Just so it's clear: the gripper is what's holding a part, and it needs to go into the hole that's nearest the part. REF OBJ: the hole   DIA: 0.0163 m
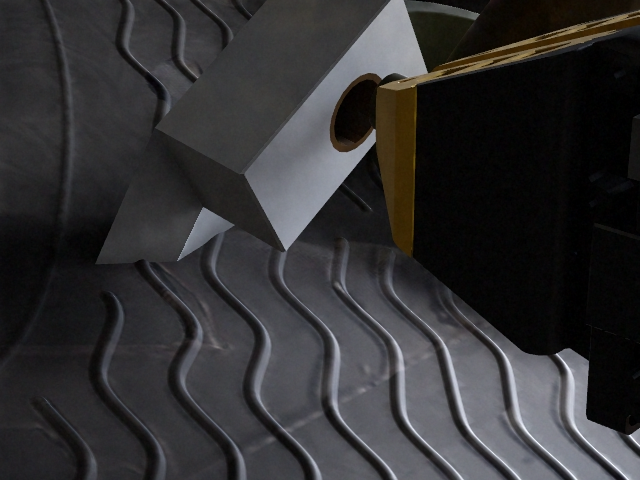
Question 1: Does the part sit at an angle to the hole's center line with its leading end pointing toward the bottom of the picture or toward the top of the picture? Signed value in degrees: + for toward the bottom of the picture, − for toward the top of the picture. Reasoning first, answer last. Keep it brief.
Leading end at (387, 101)
10 mm back along its center line: (421, 115)
If it were straight, that would be at (421, 118)
The difference has a component of 3.4 px toward the top of the picture
At about 4.51 px/mm, that's 3.4 / 4.51 = 0.8 mm
Its tail end leans asin(0.8 / 10) = 5° that way, so its leading end points toward the bottom of the picture
=> +5
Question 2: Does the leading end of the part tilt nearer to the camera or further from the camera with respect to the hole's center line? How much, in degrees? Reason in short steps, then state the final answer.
If it were straight, the part would be seen about 59° from end-on
It's seen about 56° from end-on
Its tail end leans 59 - 56 = 3° nearer to the camera, so its leading end points further from the camera
=> further, 3 degrees
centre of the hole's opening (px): (357, 113)
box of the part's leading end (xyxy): [367, 72, 406, 131]
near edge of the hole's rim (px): (340, 104)
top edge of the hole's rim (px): (373, 80)
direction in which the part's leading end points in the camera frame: [-0.75, -0.34, 0.56]
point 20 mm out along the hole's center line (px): (426, 147)
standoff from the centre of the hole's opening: 5.4 mm
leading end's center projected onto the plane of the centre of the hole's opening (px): (368, 93)
